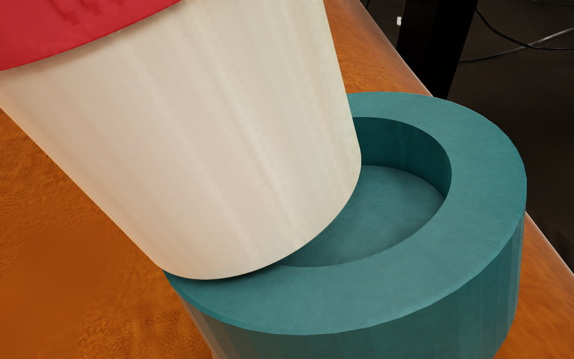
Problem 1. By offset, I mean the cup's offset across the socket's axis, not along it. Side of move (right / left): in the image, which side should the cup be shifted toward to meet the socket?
Right
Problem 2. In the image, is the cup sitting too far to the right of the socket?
No
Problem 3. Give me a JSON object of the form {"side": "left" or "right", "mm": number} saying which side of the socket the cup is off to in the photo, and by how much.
{"side": "left", "mm": 24}
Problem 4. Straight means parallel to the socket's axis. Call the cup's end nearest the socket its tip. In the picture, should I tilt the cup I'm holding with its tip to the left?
Yes
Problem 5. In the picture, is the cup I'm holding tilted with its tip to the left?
No
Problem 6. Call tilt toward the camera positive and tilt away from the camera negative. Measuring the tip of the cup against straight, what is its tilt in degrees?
-2°
